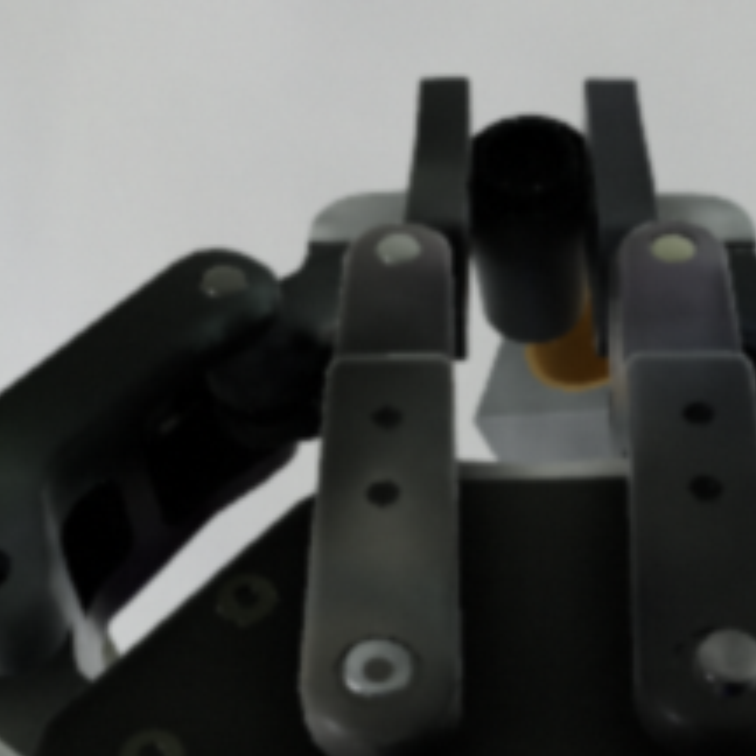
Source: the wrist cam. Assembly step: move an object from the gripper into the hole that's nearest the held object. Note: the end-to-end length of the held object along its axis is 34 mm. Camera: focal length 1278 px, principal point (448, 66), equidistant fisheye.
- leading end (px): (534, 301)
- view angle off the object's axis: 36°
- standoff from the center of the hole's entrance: 16.8 mm
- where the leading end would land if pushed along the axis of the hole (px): (571, 371)
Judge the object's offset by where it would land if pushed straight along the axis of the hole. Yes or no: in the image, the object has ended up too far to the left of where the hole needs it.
Yes
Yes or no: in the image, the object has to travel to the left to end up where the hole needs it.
No
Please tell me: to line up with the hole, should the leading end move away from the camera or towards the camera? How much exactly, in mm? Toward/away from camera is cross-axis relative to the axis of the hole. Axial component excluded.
away, 6.0 mm
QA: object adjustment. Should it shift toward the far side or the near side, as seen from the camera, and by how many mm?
Far side, 6.0 mm
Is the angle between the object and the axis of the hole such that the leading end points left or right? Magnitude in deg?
left, 15°
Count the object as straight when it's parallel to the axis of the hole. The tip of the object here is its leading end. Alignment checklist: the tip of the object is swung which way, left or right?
left
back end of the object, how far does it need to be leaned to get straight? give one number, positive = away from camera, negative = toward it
+18°
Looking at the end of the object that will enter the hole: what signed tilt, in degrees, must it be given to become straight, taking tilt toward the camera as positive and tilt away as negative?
18°
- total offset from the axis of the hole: 8.7 mm
